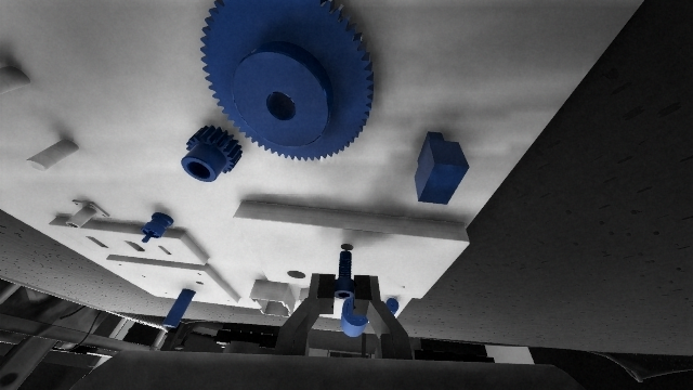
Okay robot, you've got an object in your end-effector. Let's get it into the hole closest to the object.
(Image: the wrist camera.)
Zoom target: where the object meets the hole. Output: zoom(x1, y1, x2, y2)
zoom(290, 210, 400, 320)
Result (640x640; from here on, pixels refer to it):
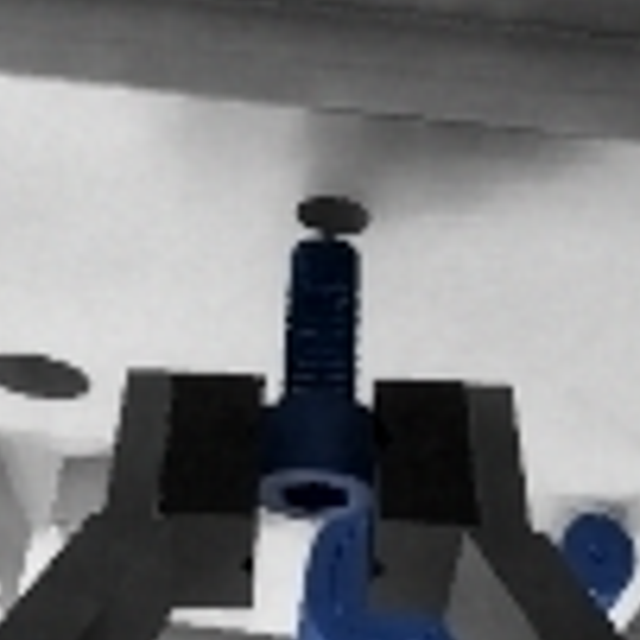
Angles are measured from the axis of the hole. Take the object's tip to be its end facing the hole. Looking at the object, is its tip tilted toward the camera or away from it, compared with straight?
away
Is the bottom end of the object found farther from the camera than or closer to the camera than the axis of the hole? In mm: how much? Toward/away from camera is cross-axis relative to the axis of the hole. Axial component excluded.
Farther, 2 mm
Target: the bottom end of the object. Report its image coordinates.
(325, 253)
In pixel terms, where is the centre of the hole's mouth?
(333, 217)
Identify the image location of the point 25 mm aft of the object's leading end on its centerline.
(316, 464)
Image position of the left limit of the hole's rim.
(295, 212)
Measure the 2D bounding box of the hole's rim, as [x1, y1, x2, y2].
[296, 197, 370, 236]
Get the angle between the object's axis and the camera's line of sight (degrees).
58°
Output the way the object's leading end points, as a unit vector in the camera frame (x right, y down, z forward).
[0.03, -0.68, 0.74]
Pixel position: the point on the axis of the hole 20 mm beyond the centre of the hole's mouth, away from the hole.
(315, 381)
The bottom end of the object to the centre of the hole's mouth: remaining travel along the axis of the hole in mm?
4 mm
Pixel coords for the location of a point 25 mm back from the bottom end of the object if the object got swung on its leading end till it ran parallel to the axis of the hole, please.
(300, 470)
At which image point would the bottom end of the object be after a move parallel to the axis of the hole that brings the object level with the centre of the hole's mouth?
(328, 223)
